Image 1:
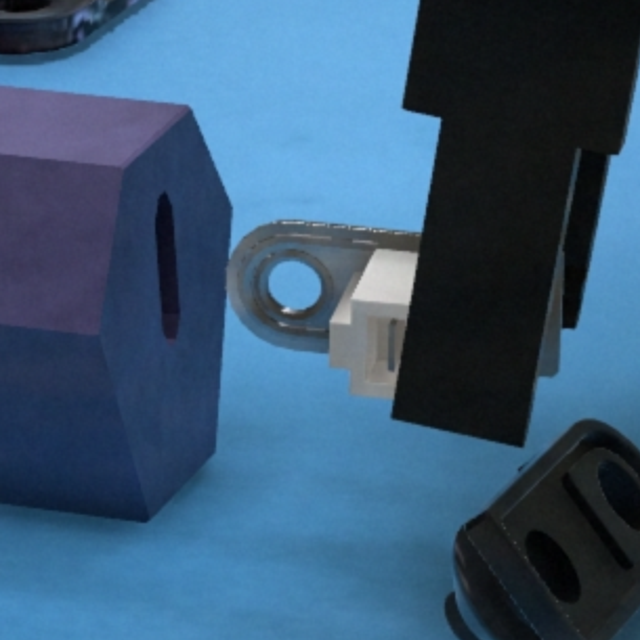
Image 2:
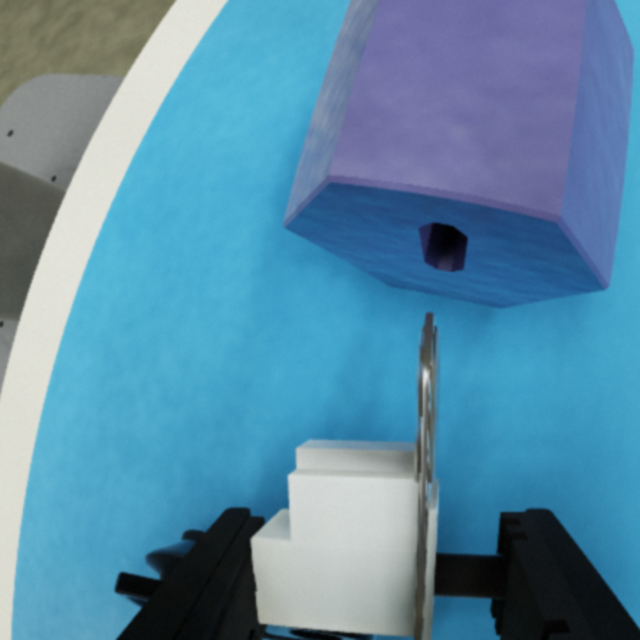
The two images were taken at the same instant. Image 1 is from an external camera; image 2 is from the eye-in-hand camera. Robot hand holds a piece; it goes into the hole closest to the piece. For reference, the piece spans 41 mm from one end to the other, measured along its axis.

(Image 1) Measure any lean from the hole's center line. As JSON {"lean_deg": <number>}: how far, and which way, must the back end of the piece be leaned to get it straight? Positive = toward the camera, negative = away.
{"lean_deg": 11}
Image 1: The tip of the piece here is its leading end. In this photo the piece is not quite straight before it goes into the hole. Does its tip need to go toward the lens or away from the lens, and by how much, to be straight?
Away from the lens, 11°
